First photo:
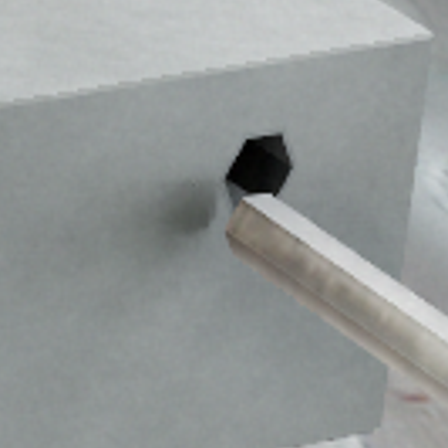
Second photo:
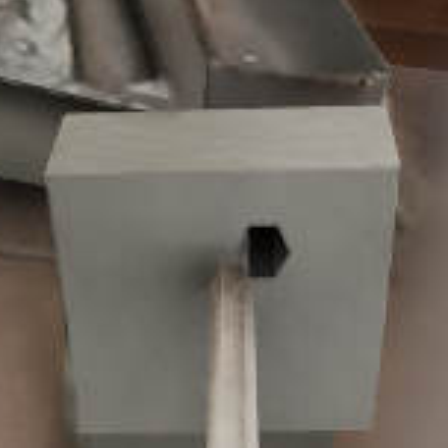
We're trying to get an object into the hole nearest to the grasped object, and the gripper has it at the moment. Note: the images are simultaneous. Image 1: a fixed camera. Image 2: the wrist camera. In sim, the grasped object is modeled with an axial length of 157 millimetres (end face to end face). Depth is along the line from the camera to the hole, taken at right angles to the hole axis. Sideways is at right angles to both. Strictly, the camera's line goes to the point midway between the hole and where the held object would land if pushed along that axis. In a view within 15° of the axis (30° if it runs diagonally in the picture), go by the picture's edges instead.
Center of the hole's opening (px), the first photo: (258, 173)
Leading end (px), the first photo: (250, 223)
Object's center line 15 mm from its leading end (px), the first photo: (358, 299)
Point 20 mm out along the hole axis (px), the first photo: (399, 267)
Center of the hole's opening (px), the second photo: (262, 252)
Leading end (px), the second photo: (231, 283)
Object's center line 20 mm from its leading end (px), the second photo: (232, 363)
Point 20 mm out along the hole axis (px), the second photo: (263, 324)
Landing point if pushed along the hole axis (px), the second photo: (232, 266)
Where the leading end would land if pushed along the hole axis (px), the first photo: (216, 200)
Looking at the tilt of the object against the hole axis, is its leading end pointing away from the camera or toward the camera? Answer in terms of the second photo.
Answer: Toward
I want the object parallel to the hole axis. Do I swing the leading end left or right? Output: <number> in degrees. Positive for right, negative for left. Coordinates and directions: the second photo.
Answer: 1
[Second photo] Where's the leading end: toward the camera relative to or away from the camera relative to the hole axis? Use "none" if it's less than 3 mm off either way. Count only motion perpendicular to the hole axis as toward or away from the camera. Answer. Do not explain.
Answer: none
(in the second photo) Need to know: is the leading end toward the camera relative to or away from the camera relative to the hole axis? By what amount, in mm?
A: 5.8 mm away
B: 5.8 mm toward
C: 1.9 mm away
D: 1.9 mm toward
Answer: C
